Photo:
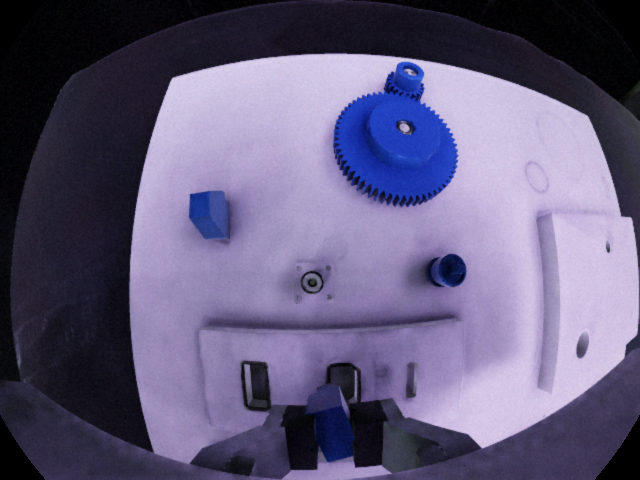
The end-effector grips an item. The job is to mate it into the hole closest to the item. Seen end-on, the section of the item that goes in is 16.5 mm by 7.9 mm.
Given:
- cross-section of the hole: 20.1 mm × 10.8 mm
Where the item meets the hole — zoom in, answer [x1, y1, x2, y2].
[290, 350, 410, 470]
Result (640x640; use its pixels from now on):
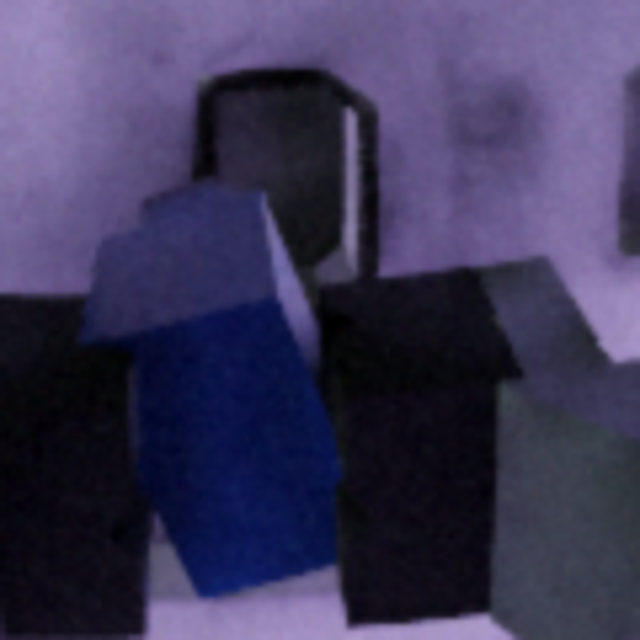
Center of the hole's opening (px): (287,206)
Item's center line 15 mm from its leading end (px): (228,367)
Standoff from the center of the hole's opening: 2.7 mm
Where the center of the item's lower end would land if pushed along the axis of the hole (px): (223,257)
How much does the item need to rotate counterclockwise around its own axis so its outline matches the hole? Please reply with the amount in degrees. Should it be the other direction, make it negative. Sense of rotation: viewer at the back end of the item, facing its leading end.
-18.3
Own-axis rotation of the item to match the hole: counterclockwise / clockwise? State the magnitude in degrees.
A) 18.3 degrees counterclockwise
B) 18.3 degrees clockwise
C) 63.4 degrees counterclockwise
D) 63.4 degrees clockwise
B
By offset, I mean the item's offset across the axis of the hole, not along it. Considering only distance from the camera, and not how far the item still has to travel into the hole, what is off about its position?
It is too far from the camera
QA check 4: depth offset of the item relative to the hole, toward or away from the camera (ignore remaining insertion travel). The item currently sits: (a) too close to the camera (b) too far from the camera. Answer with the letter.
b
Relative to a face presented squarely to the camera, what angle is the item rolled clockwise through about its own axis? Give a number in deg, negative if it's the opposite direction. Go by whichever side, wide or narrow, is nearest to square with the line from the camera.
-16.8
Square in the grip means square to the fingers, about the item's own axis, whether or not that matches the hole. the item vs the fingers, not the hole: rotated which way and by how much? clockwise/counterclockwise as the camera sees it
counterclockwise, 16.5°
